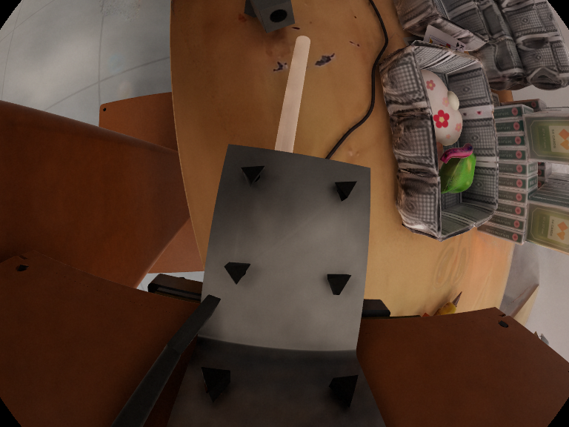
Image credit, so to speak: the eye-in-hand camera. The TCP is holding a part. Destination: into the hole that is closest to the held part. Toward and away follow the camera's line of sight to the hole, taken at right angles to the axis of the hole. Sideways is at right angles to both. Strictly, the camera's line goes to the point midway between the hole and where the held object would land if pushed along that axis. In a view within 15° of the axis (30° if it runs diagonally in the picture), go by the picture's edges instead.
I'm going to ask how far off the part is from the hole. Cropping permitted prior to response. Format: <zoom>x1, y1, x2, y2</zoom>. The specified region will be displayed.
<zoom>240, 0, 350, 110</zoom>
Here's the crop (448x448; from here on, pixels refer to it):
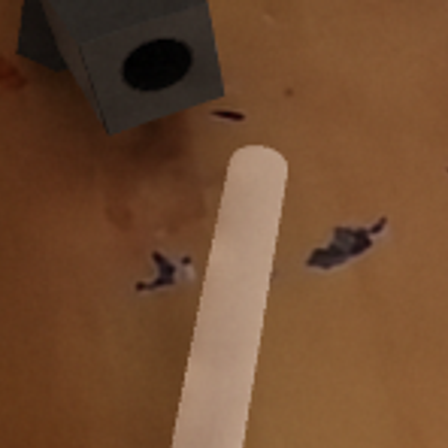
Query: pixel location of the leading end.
(258, 164)
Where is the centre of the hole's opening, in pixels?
(157, 65)
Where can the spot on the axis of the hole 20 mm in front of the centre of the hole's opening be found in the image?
(193, 118)
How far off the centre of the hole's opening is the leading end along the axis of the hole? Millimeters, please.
33.5 mm
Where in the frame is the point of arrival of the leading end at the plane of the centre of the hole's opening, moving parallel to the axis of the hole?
(194, 70)
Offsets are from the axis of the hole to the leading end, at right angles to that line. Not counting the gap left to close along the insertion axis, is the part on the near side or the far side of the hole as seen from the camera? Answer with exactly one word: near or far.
far
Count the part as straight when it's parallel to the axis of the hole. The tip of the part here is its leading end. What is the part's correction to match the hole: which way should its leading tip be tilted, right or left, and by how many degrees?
Left, 25 degrees
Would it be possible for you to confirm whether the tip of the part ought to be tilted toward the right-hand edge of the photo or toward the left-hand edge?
It ought to be tilted toward the left-hand edge.
